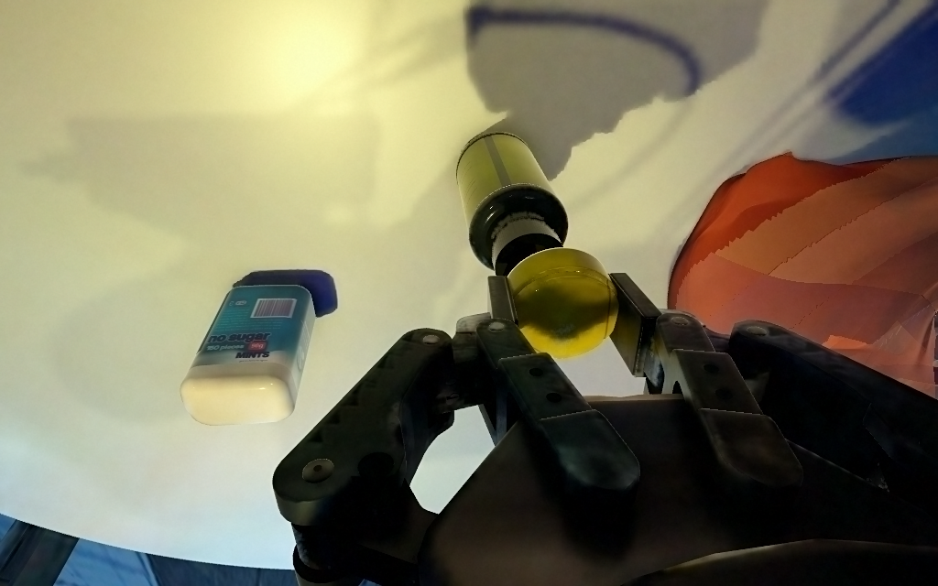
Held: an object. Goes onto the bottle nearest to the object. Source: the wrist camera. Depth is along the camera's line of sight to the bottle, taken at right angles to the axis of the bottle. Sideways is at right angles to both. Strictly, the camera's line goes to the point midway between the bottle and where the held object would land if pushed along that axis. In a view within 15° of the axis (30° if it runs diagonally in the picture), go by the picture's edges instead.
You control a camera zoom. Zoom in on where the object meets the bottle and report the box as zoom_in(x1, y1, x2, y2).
zoom_in(470, 130, 680, 340)
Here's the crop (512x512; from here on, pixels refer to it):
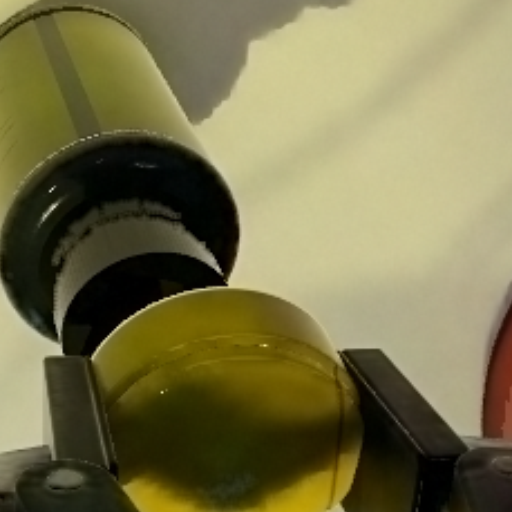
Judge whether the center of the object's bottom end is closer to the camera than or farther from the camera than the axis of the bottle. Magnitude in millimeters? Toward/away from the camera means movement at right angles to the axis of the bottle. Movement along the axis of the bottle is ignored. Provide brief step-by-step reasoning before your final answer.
Leading end at [207, 394], bottle at [148, 328]
Gap along the axis ≈ 33.0 mm
Pushed straight on, it lands at [160, 280]
Its miss has a component of 40.1 px closer to the camera
Scale that way ≈ 4.48 px/mm
Offset = 40.1 / 4.48 = 9.0 mm
Final answer: 9.0 mm closer
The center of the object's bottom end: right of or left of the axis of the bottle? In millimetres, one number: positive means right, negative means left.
5.1
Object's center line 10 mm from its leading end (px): [220, 437]
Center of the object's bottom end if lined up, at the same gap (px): [192, 445]
